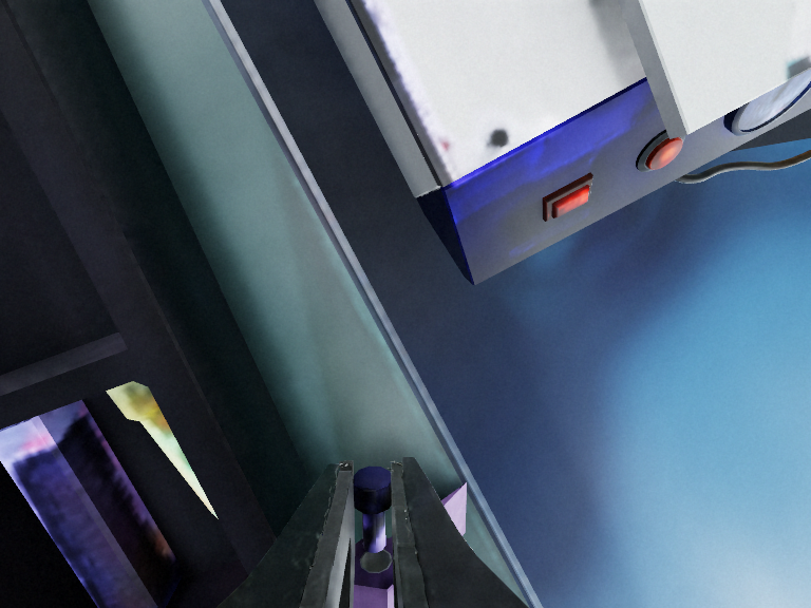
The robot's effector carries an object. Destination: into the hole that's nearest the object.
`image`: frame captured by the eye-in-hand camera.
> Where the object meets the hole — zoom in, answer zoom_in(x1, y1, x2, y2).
zoom_in(310, 458, 460, 608)
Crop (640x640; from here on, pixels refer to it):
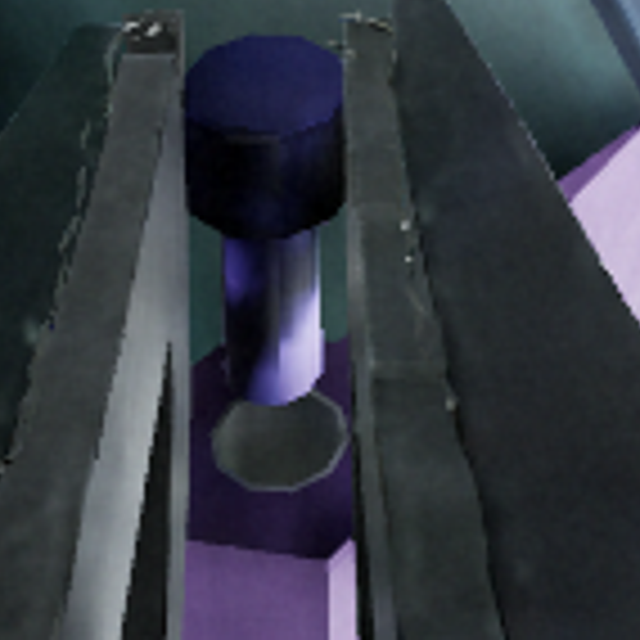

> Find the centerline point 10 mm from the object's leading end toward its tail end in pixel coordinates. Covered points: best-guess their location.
x=268, y=204

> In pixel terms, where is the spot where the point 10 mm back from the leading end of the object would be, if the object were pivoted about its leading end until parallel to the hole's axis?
x=269, y=203

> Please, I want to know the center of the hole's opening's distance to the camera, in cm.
11.0 cm

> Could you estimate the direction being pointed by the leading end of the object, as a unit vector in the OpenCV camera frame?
[0.01, 0.98, 0.22]

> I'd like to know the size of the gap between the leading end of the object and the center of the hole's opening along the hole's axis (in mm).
2 mm

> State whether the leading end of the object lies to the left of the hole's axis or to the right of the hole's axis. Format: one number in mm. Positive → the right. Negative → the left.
0

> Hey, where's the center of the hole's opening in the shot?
x=280, y=436

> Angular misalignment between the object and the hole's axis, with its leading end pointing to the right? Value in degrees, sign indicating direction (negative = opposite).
0

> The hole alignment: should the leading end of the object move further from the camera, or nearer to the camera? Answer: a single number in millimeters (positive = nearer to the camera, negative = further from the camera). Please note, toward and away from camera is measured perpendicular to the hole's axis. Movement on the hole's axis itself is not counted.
2

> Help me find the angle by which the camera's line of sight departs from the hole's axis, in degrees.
48°

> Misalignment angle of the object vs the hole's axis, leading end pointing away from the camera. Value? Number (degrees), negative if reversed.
0

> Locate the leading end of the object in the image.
x=272, y=376

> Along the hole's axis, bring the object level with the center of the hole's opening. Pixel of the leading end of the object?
x=273, y=408

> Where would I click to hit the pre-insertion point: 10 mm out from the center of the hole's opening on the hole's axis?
x=276, y=262
